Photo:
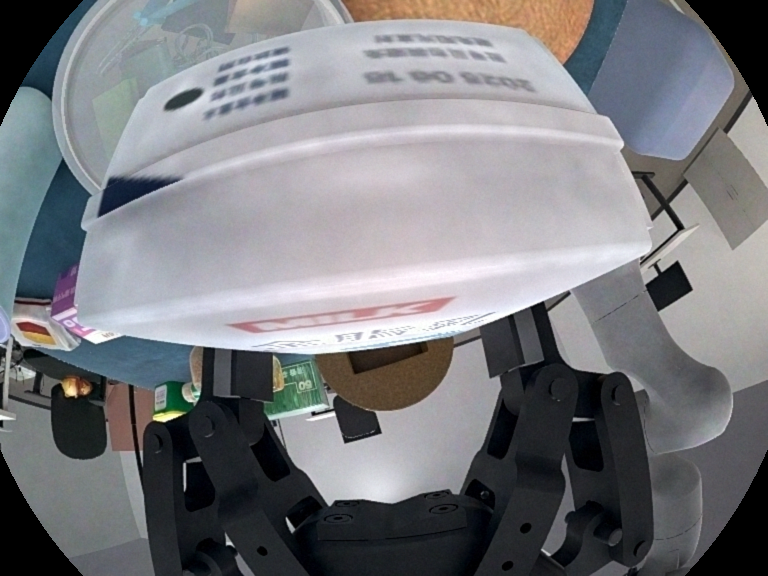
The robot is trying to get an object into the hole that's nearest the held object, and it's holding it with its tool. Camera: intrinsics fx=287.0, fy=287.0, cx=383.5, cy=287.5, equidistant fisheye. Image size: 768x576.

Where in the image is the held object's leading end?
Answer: [374, 302]
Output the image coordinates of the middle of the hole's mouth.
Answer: [383, 339]
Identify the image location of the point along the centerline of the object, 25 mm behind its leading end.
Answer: [370, 289]
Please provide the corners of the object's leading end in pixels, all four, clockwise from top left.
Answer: [303, 268], [436, 252], [451, 338], [308, 354]
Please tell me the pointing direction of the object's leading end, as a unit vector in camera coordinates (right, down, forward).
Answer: [0.02, 0.23, 0.97]
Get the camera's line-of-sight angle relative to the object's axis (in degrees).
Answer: 11°
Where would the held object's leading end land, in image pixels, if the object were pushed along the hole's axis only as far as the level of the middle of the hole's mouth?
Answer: [379, 359]
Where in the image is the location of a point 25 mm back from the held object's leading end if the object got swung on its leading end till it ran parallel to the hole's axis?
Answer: [372, 275]
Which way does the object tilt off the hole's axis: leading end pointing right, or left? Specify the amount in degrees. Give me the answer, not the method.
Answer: Right, 1°
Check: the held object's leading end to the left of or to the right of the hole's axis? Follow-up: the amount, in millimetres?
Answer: Left, 3.7 mm
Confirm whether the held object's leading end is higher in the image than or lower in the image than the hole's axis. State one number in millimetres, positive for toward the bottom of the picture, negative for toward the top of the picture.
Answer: 17.8
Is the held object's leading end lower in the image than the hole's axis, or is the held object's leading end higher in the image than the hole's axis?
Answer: Lower
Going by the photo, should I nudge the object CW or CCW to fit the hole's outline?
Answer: Nudge it 11° CCW.
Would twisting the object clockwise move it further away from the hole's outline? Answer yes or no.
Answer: Yes
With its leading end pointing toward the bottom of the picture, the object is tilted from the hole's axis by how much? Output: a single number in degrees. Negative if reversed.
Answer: -12
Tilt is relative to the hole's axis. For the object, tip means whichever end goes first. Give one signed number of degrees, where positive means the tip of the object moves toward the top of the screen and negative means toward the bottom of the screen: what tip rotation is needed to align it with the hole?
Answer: -12
